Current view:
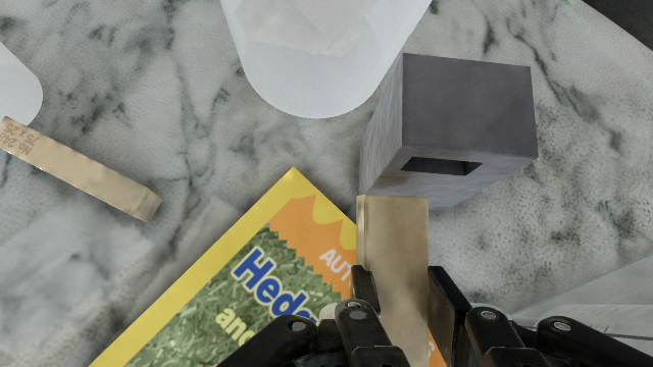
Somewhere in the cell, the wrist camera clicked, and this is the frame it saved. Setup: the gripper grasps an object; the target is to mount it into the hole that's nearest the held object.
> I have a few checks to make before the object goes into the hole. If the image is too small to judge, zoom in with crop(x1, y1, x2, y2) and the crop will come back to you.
crop(280, 57, 590, 367)
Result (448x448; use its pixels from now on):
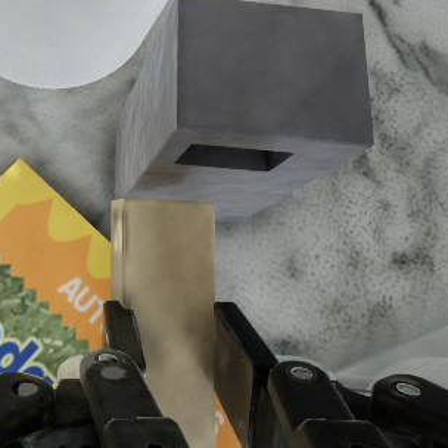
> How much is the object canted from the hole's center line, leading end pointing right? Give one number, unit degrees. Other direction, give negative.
1
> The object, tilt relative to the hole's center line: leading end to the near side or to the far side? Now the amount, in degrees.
near side, 14°
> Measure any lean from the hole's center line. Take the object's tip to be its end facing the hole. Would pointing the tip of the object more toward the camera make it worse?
Yes
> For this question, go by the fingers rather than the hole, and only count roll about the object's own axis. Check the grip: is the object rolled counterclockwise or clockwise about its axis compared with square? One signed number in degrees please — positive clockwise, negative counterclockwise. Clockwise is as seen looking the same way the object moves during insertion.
8
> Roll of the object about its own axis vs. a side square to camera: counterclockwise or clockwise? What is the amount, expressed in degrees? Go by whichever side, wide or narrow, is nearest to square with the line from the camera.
clockwise, 17°
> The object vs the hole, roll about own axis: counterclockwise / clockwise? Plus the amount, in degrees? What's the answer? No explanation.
clockwise, 4°
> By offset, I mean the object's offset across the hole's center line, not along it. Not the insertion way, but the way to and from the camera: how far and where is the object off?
8.4 mm too far from the camera
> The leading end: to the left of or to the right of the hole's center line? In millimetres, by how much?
left, 18.8 mm
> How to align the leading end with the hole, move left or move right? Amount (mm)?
right, 18.8 mm
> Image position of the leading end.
(161, 200)
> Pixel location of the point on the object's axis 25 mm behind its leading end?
(159, 291)
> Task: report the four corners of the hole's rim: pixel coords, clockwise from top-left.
(191, 143), (295, 152), (268, 172), (173, 163)
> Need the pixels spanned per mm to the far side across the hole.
1.3
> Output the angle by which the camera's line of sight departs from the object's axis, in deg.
89°
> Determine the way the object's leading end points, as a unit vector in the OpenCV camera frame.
[0.02, -1.00, 0.05]
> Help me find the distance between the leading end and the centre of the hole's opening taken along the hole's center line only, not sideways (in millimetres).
9.3 mm
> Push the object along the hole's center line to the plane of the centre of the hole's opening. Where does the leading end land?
(161, 168)
